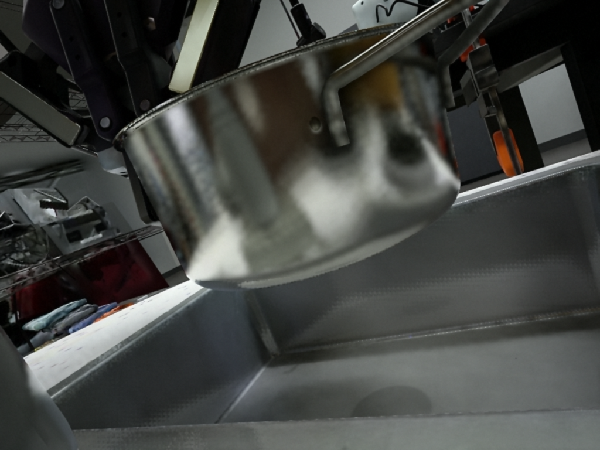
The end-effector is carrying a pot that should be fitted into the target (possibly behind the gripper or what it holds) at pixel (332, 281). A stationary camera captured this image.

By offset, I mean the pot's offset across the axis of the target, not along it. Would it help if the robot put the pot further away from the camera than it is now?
No
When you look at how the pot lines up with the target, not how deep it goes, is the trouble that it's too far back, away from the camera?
Yes
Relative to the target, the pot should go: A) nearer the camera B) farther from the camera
A
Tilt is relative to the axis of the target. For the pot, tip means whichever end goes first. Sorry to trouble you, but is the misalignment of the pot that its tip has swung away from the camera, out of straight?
Yes
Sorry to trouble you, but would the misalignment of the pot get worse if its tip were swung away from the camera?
Yes
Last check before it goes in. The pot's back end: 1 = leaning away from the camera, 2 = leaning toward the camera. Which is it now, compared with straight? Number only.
2
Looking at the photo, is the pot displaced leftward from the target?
No
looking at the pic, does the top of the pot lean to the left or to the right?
right
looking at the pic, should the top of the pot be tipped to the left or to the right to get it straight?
left
